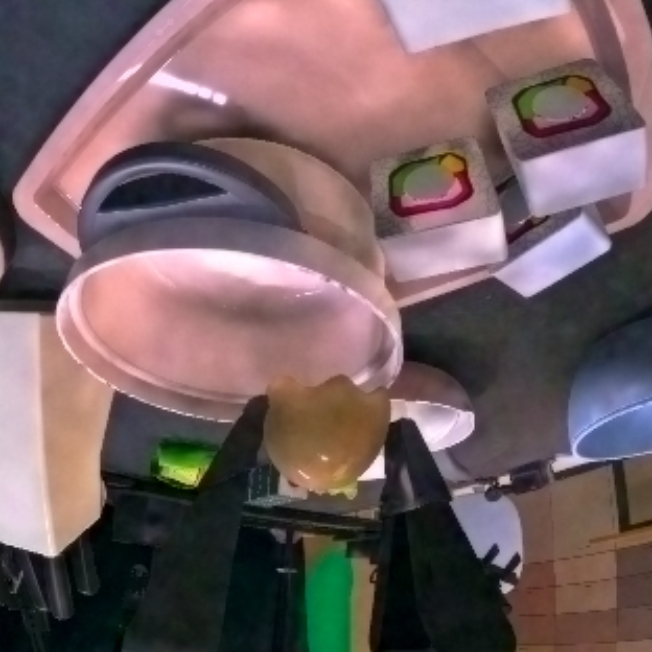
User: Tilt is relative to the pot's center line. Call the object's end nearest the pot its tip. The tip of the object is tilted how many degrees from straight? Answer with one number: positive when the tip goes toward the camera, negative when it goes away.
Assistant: +4°
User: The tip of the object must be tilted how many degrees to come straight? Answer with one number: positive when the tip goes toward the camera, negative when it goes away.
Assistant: -4°
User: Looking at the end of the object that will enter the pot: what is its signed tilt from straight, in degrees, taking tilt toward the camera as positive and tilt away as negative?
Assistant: 4°
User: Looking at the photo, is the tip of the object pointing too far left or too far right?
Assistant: It's pointing too far right.
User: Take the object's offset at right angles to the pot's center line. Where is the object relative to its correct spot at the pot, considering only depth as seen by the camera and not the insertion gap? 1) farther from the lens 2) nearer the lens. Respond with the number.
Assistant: 2
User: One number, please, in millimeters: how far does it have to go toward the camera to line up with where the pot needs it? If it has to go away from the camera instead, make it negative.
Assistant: -3.3 mm
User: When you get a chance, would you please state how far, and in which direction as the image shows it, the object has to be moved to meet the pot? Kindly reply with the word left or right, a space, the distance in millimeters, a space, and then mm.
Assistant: left 33.6 mm
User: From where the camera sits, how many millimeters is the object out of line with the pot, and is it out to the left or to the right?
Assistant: 33.6 mm, to the right
